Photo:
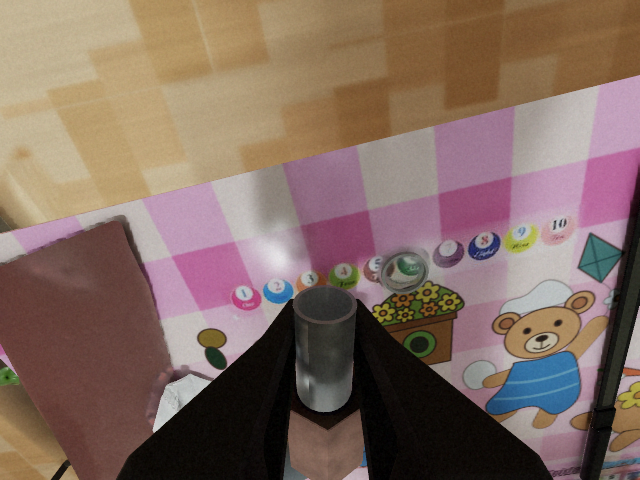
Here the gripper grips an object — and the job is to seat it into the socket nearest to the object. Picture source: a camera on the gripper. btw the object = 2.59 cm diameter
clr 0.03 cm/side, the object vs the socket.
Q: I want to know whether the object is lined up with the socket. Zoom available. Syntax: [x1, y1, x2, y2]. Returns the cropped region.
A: [240, 250, 420, 430]
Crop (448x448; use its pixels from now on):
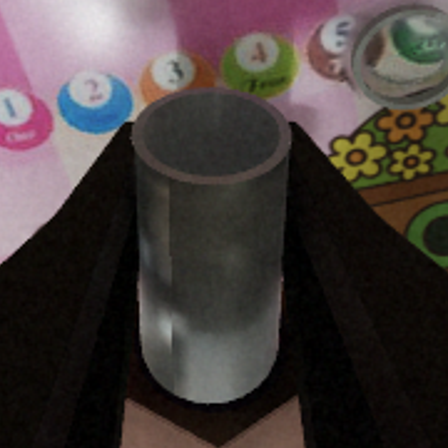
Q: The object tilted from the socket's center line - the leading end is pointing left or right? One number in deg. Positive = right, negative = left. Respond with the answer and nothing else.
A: -1
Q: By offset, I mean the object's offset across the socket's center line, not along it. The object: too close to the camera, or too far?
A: Too close
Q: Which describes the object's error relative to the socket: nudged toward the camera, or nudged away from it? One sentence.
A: It's nudged toward the camera.
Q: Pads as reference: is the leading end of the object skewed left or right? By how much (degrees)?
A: 0 degrees
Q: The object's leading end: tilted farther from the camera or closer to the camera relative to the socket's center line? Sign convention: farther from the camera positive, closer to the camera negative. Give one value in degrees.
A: -1
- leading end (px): [209, 335]
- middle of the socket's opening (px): [212, 333]
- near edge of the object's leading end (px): [209, 403]
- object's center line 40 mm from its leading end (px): [211, 165]
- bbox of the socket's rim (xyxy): [144, 278, 280, 401]
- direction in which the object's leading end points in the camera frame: [0.00, 0.92, 0.38]
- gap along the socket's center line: 3.4 mm
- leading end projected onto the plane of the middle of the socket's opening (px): [209, 348]
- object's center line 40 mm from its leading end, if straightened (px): [207, 167]
